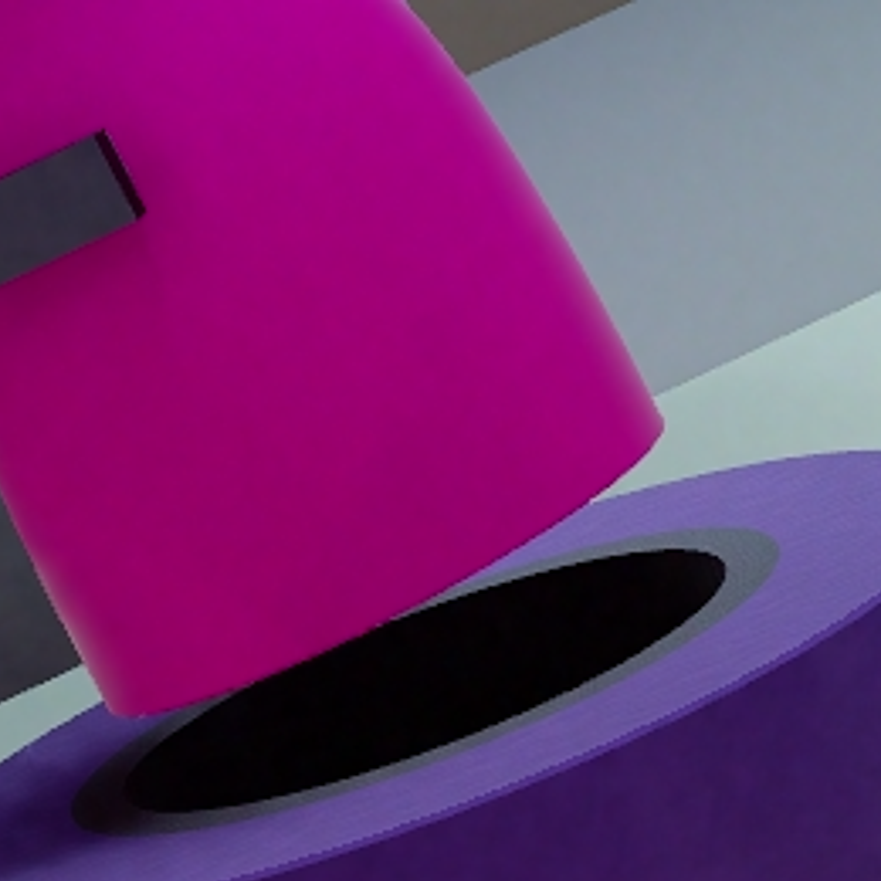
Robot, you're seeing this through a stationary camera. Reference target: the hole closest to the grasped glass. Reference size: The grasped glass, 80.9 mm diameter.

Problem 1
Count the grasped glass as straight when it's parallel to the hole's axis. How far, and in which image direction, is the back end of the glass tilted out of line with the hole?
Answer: 6° to the left
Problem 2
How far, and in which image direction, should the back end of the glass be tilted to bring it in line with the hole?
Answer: 6° to the right
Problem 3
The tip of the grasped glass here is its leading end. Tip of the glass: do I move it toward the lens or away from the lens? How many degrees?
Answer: Away from the lens, 3°
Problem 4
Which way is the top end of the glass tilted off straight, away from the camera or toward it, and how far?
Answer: Away from the camera, 3 degrees
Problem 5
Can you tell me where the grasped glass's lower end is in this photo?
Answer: (388, 568)
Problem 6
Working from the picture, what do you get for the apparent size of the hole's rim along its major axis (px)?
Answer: 644 px
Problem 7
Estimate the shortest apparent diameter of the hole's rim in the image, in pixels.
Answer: 135 px
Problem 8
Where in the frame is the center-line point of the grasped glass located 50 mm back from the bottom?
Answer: (209, 226)
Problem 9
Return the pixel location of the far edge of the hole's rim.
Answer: (400, 617)
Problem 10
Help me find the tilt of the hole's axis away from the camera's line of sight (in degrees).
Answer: 78 deg
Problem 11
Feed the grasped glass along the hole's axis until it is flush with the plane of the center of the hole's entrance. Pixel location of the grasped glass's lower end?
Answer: (430, 677)
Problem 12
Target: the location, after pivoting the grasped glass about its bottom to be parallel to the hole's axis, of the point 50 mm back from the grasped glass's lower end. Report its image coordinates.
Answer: (250, 210)
